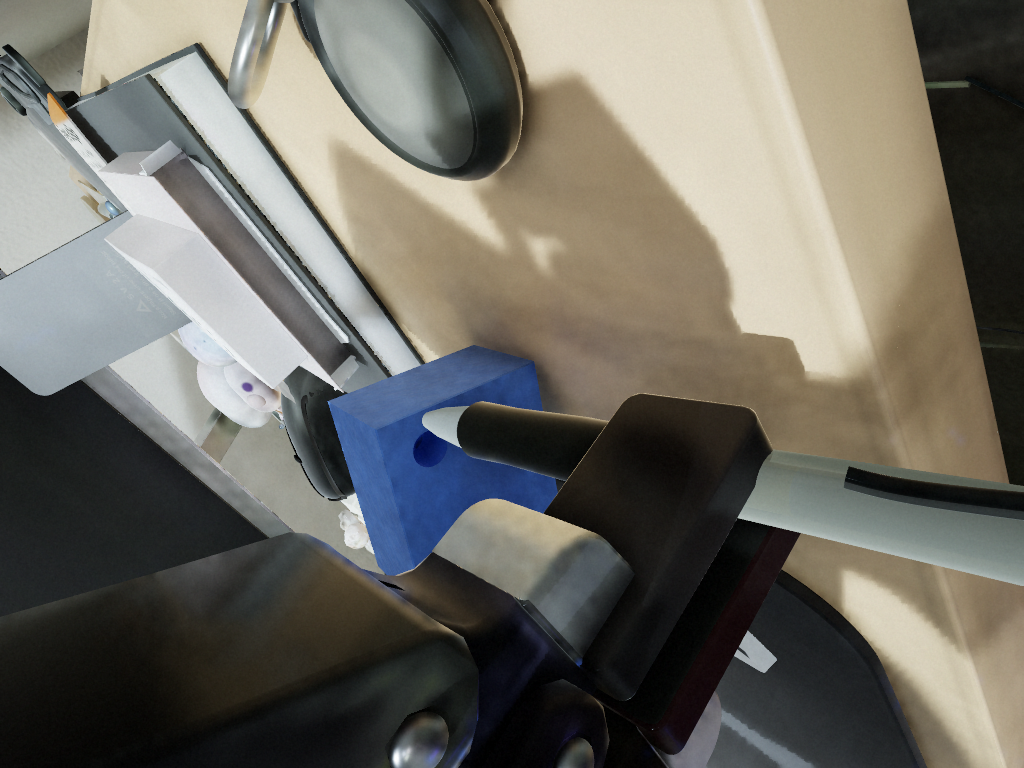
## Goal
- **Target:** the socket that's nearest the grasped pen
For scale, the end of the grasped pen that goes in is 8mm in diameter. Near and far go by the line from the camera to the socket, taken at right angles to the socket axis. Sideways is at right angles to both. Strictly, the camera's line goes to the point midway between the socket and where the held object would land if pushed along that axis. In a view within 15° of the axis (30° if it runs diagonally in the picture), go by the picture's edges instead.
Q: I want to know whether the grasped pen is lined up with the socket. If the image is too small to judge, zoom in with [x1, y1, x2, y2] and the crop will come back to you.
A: [360, 330, 520, 490]
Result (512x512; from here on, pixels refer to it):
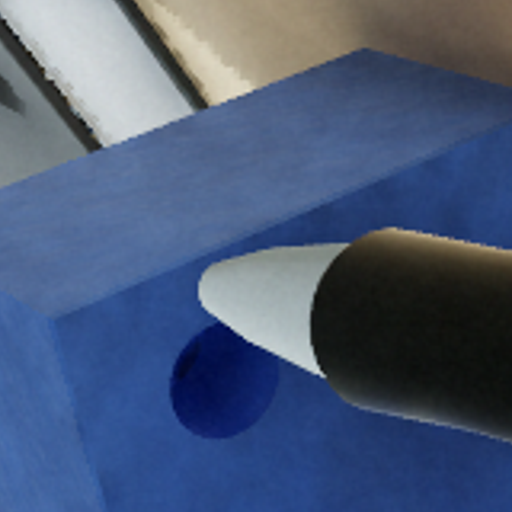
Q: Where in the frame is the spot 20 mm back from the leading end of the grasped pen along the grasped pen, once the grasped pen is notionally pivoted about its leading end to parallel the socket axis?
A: x=379, y=365
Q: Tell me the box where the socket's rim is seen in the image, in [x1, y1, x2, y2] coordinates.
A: [170, 319, 279, 439]
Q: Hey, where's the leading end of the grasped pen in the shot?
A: x=220, y=288
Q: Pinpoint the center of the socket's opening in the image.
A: x=225, y=379
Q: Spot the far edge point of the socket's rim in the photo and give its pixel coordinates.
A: x=271, y=403
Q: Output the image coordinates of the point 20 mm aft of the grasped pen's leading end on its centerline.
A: x=406, y=323
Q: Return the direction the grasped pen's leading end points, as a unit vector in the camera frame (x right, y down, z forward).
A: [-0.66, -0.07, 0.75]
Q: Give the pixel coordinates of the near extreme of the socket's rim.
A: x=178, y=356
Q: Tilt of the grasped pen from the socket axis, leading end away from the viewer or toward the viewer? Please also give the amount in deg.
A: Toward, 1°
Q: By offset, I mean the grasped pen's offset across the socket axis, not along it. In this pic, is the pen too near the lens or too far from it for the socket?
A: Too near
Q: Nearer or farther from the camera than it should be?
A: nearer
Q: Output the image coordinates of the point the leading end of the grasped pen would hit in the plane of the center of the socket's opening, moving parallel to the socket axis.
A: x=203, y=279
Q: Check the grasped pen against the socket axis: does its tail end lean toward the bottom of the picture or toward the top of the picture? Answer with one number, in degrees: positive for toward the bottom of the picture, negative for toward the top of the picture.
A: -9
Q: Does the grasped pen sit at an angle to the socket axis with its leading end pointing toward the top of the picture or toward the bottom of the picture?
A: Down
